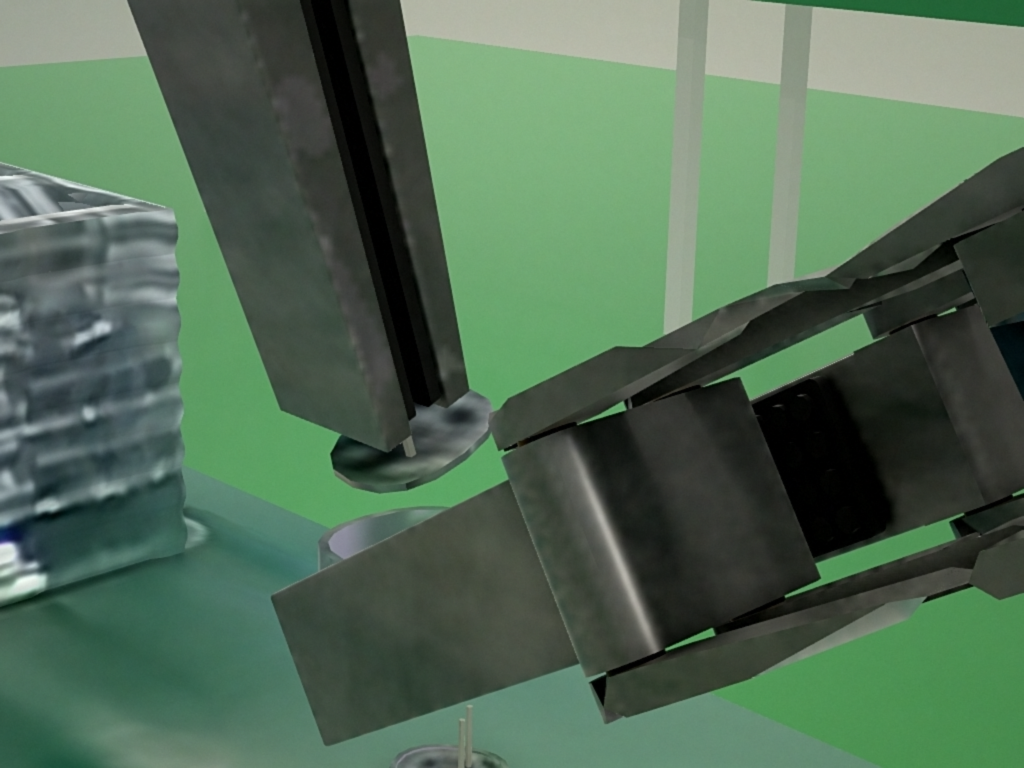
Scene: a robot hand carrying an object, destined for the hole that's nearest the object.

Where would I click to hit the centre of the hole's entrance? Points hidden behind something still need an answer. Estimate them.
(414, 539)
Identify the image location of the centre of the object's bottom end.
(414, 440)
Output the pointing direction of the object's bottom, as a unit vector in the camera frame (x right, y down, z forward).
[0.19, 0.83, 0.53]
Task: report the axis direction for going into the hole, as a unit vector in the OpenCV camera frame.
[-0.02, 0.96, 0.29]
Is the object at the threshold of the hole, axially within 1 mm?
No
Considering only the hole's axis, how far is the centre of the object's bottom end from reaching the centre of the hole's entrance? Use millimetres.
14.6 mm
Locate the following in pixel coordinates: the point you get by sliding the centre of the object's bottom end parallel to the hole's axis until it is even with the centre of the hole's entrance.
(413, 539)
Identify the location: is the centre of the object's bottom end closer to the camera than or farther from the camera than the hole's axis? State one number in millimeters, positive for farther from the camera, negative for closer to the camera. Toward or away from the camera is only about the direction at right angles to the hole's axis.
0.1
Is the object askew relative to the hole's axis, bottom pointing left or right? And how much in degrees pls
13° right
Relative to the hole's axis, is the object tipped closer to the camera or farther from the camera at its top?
Closer
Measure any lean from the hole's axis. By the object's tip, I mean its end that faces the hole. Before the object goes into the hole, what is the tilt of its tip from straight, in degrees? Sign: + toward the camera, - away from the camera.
-15°
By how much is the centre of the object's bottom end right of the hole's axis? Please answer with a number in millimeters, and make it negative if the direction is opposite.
-0.1
